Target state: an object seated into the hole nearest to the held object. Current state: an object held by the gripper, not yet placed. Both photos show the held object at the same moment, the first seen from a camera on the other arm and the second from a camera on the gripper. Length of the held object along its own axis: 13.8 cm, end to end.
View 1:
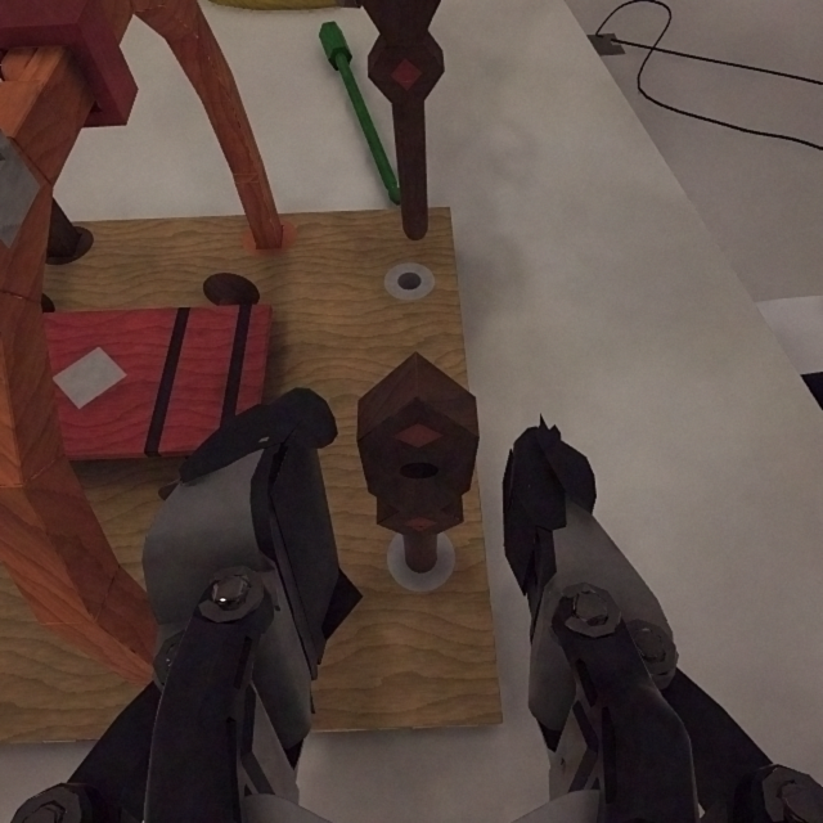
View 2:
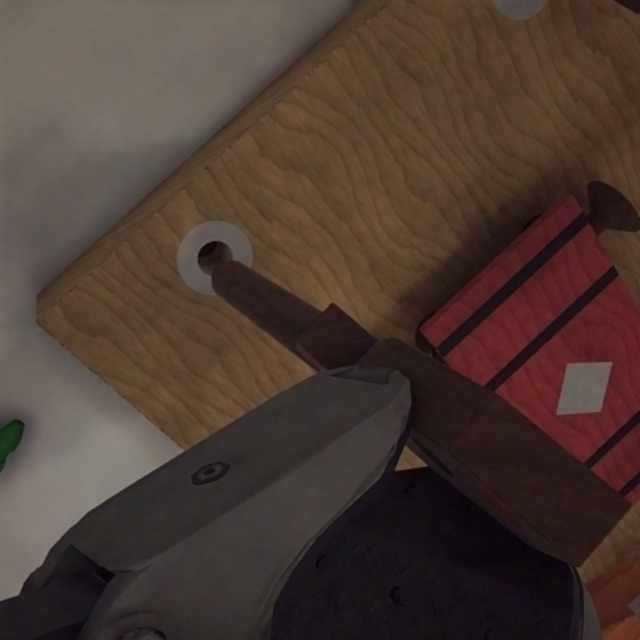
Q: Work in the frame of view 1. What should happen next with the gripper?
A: Swing the object's back end 6° away from the camera, pivoting on its leading end. Shift the object 3.5 mm left and 0.8 mm toward the camera. Then guide it straight in.
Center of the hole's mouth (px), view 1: (409, 281)
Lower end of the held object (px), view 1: (415, 233)
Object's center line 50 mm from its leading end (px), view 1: (409, 131)
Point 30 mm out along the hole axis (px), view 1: (407, 231)
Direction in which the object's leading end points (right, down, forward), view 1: [0.05, 0.41, 0.91]
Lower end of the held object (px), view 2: (226, 276)
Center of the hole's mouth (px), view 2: (215, 258)
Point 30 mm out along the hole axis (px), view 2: (238, 285)
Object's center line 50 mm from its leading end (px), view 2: (299, 326)
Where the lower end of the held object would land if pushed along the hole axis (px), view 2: (206, 252)
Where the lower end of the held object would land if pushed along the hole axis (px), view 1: (416, 279)
